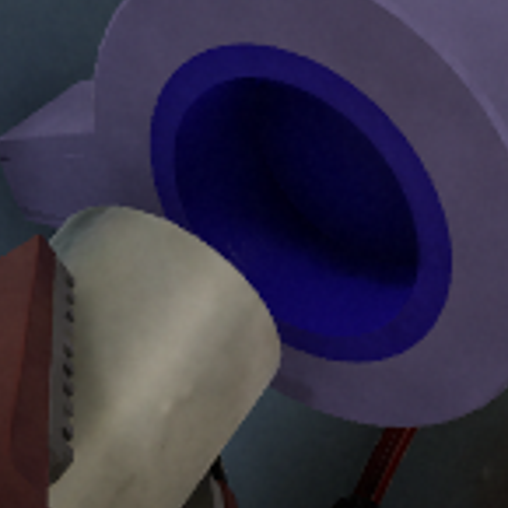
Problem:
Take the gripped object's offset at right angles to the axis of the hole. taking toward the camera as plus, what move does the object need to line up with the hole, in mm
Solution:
+20.0 mm
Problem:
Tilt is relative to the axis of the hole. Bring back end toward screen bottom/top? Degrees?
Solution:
Toward screen top, 11°
